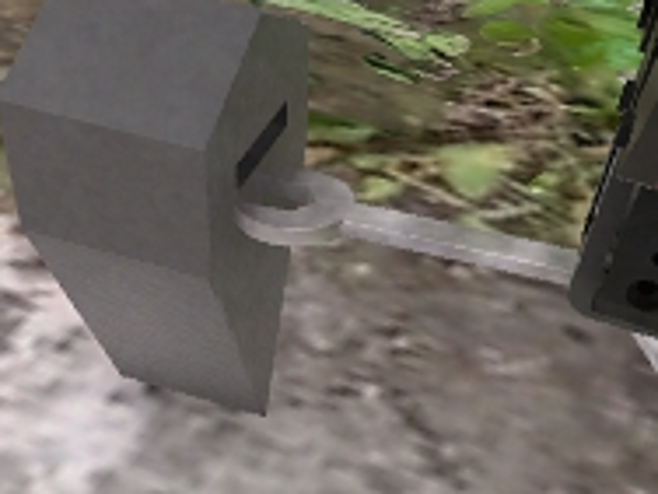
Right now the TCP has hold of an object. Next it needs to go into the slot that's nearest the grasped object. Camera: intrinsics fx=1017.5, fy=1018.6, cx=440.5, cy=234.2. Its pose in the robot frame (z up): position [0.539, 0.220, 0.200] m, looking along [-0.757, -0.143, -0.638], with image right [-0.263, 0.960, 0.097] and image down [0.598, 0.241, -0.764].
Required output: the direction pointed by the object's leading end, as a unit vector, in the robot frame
[0.02, -1.00, -0.03]

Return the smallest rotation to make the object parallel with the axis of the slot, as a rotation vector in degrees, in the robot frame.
[-2, 0, -1]

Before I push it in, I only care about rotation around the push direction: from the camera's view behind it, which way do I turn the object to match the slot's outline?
Counterclockwise

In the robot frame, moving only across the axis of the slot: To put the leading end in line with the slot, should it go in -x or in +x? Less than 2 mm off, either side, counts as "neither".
-x

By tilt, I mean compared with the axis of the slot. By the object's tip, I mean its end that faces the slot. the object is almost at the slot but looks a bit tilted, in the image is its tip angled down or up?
its tip is angled down.

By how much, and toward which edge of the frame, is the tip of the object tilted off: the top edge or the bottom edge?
2° toward the bottom edge

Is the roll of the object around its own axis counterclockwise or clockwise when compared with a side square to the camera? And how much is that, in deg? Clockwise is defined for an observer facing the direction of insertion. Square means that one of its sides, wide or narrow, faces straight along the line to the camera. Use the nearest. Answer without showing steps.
Counterclockwise, 32 degrees

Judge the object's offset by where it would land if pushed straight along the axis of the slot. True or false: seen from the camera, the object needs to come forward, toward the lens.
False

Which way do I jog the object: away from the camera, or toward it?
away
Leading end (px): [244, 195]
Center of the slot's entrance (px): [262, 144]
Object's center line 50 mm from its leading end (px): [502, 251]
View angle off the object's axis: 70 degrees
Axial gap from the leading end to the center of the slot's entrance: 2.1 mm
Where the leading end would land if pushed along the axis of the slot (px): [233, 192]
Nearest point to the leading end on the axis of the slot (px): [272, 146]
